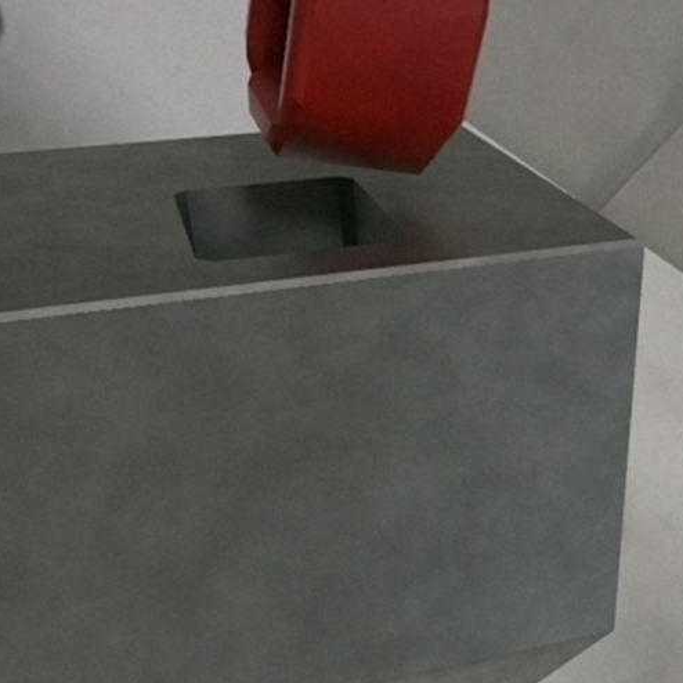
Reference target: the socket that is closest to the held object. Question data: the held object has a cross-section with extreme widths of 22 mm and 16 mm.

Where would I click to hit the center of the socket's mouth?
(282, 214)
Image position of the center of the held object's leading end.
(338, 149)
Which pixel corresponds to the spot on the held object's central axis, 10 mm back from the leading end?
(356, 37)
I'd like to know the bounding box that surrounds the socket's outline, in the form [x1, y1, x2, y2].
[171, 175, 411, 263]
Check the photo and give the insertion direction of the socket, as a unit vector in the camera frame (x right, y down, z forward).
[0.02, 0.84, 0.55]
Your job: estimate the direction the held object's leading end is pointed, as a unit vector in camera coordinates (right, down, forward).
[-0.23, 0.79, 0.57]
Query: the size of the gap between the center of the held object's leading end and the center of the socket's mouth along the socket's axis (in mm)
5.4 mm
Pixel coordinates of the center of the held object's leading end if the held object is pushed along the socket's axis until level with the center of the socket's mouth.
(342, 207)
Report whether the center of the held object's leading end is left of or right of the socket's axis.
Right
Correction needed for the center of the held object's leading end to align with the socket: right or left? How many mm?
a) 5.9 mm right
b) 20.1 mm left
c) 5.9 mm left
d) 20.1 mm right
c
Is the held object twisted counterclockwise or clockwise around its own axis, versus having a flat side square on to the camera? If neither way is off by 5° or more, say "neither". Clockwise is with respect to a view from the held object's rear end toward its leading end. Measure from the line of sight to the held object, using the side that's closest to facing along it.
Counterclockwise
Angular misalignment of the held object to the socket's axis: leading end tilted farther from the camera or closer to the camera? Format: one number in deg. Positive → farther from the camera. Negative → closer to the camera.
4.7
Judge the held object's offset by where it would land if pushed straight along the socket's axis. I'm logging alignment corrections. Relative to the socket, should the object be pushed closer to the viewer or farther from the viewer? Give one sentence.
It should be pushed closer to the viewer.
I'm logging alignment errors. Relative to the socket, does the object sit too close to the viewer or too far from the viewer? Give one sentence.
It sits too far from the viewer.
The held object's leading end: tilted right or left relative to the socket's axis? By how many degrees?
Left, 13.5°
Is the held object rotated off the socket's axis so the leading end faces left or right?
Left
